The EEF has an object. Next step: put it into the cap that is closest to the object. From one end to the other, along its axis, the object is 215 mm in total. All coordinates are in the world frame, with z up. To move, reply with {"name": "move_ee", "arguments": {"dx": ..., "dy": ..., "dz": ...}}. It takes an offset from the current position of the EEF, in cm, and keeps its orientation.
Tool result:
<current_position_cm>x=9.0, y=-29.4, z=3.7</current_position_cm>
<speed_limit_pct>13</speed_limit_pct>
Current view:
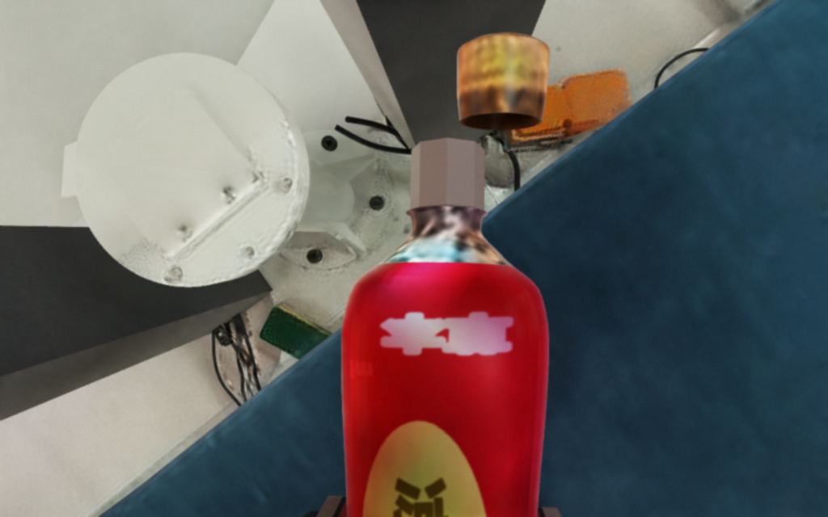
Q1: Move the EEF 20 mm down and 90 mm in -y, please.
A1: {"name": "move_ee", "arguments": {"dx": 0.0, "dy": -9.0, "dz": -2.0}}
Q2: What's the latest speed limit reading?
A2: 13%
